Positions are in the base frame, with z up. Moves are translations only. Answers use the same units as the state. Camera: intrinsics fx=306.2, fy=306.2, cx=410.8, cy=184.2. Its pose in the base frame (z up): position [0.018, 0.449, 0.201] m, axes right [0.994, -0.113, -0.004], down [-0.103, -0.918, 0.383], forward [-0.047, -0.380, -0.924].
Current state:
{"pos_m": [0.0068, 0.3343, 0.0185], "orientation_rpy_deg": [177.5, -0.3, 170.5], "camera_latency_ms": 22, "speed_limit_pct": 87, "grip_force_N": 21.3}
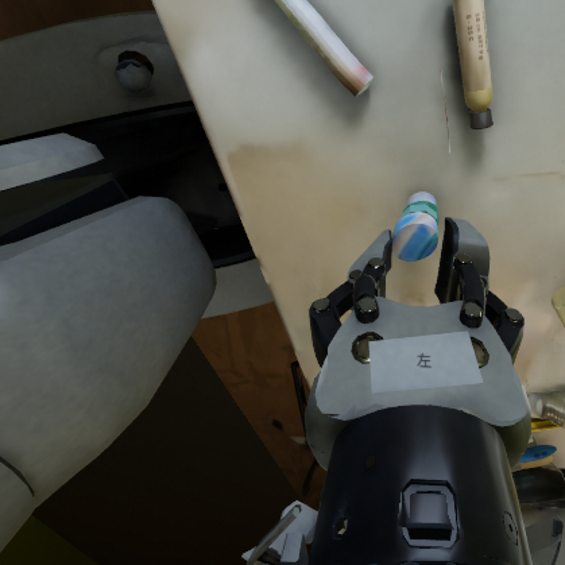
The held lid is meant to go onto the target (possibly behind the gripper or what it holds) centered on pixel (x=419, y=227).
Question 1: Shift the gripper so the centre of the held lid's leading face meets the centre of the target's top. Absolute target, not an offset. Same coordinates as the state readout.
[0.0100, 0.3335, 0.0132]
